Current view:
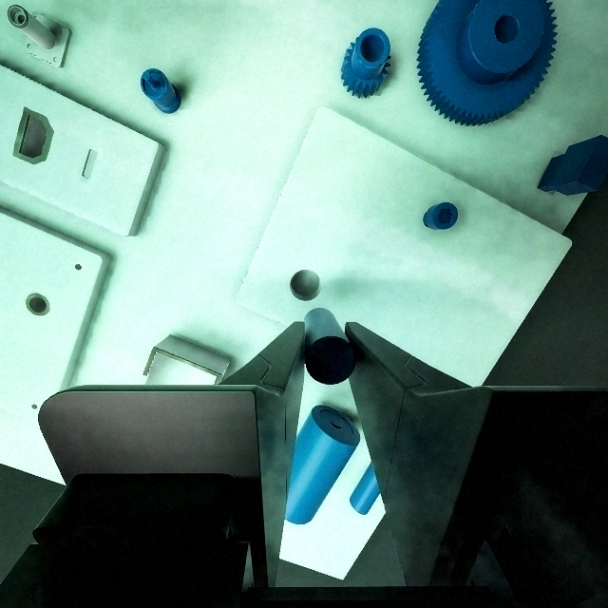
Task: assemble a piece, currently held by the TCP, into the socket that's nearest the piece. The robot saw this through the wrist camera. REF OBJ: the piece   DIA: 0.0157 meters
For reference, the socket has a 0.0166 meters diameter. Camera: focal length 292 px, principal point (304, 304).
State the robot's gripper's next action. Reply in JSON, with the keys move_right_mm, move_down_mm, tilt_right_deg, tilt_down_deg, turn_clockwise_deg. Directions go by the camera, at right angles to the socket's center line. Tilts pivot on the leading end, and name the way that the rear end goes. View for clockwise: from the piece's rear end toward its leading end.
{"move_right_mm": -5.7, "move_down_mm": -15.0, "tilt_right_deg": 0, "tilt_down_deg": 3, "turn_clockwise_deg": 0}
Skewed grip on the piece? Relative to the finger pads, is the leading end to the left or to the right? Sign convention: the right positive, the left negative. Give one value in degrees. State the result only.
0
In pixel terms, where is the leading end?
(319, 323)
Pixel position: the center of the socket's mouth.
(305, 285)
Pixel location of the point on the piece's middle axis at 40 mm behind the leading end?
(327, 351)
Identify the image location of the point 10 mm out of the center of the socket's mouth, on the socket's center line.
(306, 288)
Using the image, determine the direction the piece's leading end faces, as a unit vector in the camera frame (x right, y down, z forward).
[-0.02, -0.17, 0.99]
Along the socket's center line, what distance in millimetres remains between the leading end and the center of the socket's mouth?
Hard to tell from nearly end-on: probably 16 to 32 mm. A look from the side would settle it.
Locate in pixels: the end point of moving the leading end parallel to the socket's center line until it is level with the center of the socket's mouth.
(316, 312)
